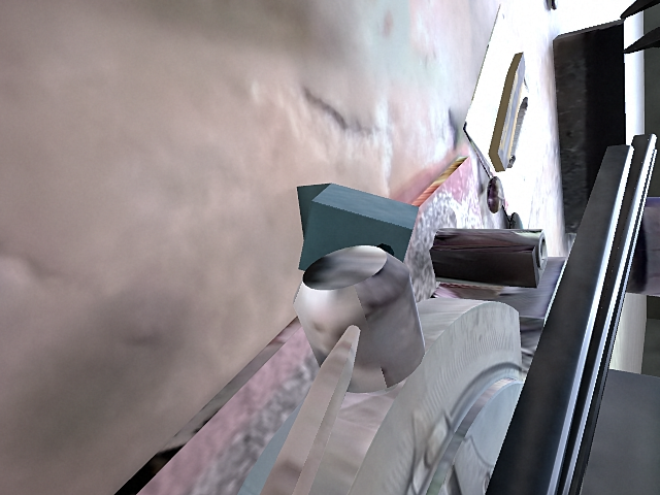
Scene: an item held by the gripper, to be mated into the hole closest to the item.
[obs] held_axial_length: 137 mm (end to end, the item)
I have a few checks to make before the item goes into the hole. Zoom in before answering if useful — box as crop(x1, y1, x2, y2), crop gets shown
crop(260, 170, 500, 410)
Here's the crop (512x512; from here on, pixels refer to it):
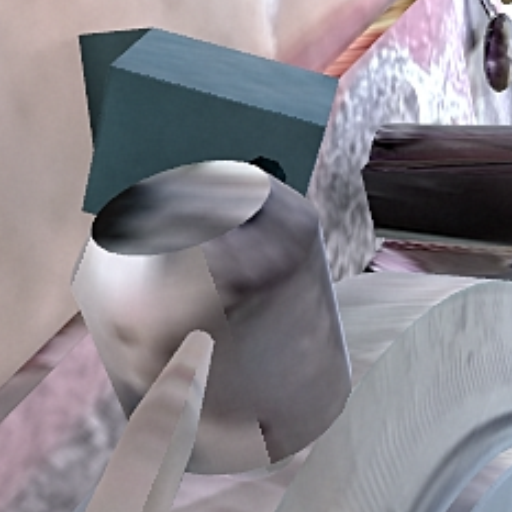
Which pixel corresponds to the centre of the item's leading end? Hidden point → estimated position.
(200, 341)
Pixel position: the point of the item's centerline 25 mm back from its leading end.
(150, 460)
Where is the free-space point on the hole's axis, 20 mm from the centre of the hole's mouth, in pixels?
(248, 216)
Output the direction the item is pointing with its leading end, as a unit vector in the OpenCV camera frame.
[0.29, -0.41, 0.87]
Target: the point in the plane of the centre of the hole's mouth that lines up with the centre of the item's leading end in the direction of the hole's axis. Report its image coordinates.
(269, 167)
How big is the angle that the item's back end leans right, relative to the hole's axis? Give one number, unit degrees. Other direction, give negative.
-1
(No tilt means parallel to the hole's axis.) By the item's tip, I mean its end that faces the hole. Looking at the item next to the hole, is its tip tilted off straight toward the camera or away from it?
Its tip is tilted off toward the camera.
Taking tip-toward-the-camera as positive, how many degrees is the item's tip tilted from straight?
4 degrees
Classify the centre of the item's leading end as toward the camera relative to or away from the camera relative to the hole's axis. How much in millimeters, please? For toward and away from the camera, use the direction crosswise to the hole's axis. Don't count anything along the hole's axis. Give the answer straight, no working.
toward, 2.7 mm
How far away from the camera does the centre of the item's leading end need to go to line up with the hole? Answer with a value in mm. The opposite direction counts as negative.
+2.7
